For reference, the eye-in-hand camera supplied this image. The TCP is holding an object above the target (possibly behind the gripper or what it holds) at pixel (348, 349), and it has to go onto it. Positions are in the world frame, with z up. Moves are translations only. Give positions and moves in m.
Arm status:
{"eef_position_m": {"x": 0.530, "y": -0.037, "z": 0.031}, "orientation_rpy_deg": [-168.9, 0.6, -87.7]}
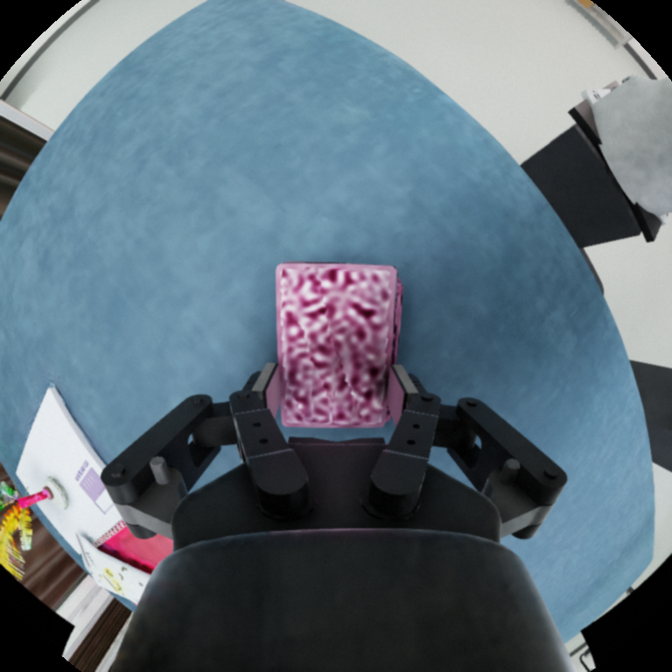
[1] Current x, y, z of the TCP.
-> {"x": 0.530, "y": -0.037, "z": 0.031}

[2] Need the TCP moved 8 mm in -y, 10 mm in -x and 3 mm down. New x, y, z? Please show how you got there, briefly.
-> Now at {"x": 0.530, "y": -0.037, "z": 0.031}
Move by {"x": -0.010, "y": -0.008, "z": -0.003}
x: 0.530 - 0.010 = 0.520
y: -0.037 - 0.008 = -0.045
z: 0.031 - 0.003 = 0.028
So: {"x": 0.520, "y": -0.045, "z": 0.028}
